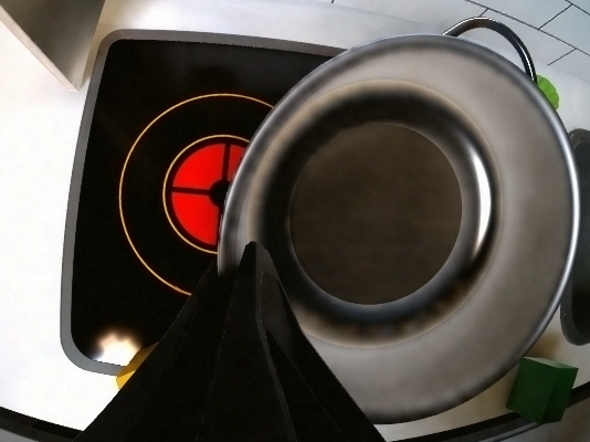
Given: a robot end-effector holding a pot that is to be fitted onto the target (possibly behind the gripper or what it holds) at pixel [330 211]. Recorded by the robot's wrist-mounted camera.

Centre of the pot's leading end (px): (382, 218)
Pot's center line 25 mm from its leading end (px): (405, 233)
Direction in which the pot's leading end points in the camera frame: [-0.02, -0.11, 0.99]
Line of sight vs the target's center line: 16.9 degrees
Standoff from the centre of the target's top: 42.8 mm
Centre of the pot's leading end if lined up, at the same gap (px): (359, 201)
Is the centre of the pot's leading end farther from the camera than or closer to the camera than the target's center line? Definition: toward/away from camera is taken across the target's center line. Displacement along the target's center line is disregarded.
Farther
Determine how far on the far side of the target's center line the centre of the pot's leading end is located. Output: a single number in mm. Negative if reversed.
8.4
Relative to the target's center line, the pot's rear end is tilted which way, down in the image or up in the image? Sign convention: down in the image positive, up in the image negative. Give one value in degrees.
14.4
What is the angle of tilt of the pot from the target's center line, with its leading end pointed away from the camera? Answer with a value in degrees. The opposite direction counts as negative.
8.2
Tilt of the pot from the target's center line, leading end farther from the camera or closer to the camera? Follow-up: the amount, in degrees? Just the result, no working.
8.2 degrees farther
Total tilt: 16.5 degrees
